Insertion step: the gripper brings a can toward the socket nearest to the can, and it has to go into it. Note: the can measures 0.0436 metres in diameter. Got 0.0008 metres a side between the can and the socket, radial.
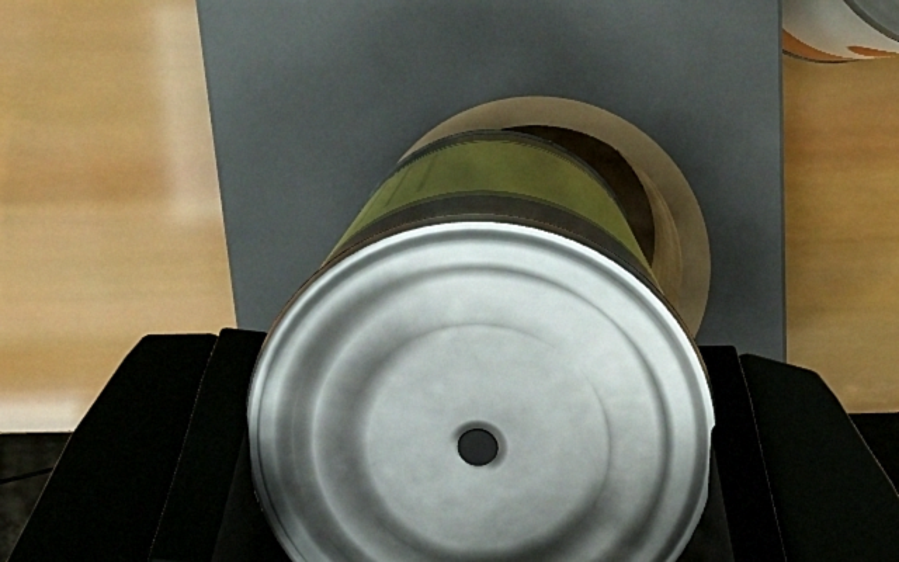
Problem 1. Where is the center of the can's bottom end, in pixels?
(491, 272)

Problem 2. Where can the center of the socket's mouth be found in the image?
(533, 273)

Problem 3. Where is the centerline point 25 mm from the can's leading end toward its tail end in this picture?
(487, 325)

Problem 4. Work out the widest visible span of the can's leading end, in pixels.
287 px

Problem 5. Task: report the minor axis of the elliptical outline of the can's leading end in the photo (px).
275 px

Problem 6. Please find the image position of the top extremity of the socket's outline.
(535, 125)

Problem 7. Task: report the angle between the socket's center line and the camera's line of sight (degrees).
11°

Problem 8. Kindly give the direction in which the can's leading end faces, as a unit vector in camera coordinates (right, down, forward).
[0.06, -0.28, 0.96]

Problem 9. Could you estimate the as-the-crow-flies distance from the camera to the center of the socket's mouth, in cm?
15.0 cm

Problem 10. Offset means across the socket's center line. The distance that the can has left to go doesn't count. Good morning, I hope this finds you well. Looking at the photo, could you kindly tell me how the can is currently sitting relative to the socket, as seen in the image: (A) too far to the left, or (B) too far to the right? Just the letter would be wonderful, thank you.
A

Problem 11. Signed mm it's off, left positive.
6 mm

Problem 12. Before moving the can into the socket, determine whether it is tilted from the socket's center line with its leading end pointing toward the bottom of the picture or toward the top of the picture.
Up

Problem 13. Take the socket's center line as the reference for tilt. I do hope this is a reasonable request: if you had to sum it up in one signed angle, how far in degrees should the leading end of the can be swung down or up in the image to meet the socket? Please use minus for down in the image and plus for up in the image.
-5°

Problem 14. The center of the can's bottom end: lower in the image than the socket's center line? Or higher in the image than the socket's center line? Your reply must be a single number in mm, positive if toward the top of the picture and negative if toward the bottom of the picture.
1

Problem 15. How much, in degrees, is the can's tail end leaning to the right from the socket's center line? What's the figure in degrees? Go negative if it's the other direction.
1

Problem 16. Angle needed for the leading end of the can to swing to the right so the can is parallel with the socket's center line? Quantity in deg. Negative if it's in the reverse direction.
1
